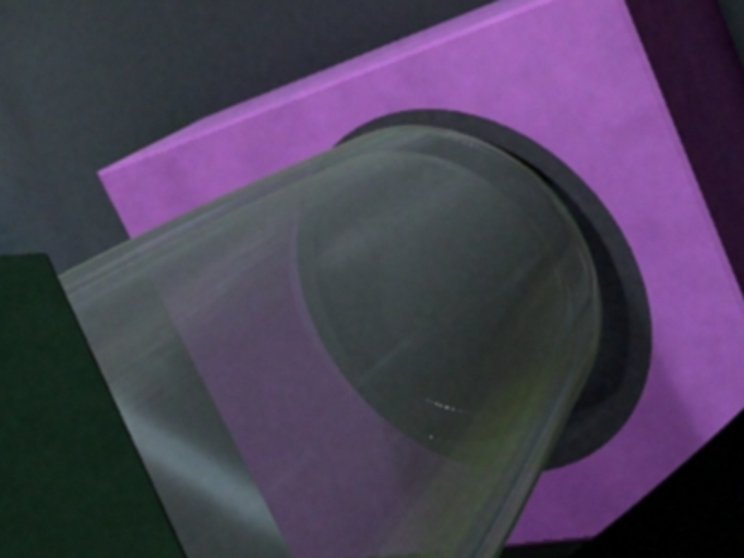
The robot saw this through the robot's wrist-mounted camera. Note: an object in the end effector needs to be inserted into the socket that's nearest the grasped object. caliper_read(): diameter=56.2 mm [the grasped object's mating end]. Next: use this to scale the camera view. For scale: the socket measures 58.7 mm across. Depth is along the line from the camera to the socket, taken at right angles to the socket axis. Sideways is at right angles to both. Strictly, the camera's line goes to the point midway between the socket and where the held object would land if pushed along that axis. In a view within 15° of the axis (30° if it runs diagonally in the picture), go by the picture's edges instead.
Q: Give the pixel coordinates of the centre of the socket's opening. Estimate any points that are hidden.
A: (462, 300)

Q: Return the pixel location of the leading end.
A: (451, 278)

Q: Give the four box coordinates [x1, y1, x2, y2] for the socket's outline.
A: [314, 131, 628, 453]

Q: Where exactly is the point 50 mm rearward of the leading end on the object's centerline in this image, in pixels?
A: (275, 445)

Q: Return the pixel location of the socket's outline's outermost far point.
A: (368, 383)

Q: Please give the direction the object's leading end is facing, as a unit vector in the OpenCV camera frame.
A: [0.43, -0.39, 0.81]

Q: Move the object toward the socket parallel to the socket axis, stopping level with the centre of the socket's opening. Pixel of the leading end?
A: (461, 269)

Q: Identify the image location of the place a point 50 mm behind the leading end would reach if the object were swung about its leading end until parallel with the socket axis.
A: (264, 442)

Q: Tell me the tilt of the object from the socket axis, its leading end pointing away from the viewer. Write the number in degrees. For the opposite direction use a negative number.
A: 1

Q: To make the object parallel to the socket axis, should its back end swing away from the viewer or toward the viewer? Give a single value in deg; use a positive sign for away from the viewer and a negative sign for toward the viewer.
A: 1

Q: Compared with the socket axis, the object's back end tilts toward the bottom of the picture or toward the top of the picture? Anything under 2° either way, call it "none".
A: none

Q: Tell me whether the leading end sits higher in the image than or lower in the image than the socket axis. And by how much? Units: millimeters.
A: Higher, 3.9 mm

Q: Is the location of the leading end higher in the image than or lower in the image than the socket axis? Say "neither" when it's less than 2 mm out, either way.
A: Higher

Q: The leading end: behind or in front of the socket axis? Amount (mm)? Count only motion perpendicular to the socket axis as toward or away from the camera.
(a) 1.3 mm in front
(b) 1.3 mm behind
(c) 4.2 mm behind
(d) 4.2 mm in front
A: d

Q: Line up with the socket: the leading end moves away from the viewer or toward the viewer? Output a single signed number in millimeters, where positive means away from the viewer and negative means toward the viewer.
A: 4.2

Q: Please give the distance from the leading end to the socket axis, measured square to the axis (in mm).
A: 5.7 mm
